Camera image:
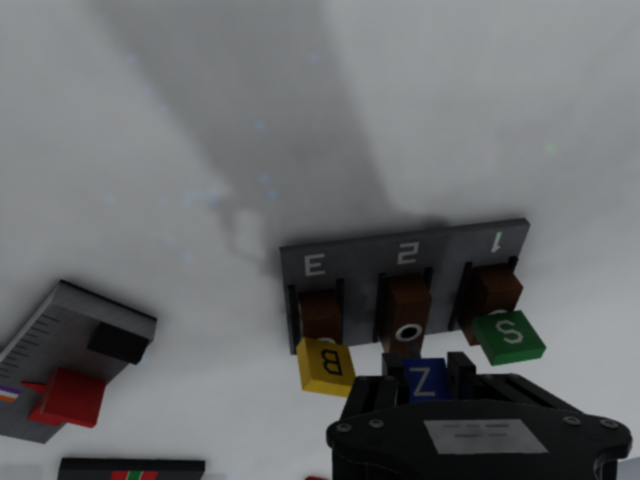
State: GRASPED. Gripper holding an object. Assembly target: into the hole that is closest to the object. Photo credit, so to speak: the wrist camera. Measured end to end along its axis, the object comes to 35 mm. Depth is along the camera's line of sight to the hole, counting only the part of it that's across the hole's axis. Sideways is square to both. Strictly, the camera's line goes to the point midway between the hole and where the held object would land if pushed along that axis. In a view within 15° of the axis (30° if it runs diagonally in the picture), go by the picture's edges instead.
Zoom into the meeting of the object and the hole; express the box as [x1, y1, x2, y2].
[350, 310, 450, 410]
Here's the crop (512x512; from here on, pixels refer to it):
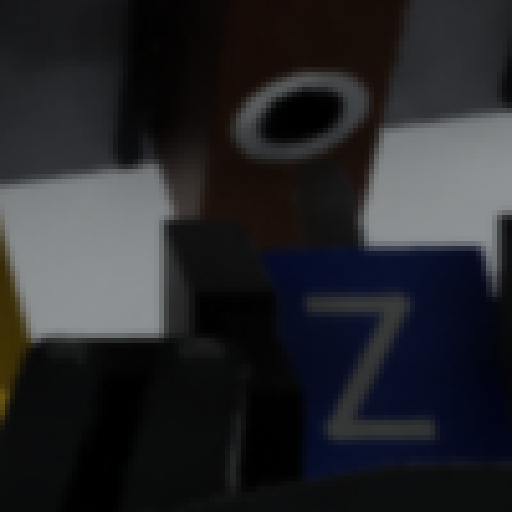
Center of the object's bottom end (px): [319, 168]
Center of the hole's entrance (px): [301, 116]
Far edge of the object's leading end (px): [324, 181]
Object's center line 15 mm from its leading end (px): [345, 308]
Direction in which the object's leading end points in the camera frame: [-0.01, -0.71, 0.71]
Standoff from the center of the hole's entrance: 5.0 mm
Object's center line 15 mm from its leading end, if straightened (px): [371, 298]
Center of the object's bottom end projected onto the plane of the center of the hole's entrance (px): [303, 128]
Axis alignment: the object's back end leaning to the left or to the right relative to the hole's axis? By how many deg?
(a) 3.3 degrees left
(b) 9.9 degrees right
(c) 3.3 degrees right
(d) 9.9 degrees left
d
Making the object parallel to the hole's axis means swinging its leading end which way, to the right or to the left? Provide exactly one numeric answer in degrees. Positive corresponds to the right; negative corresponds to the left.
-9.9
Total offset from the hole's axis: 2.1 mm
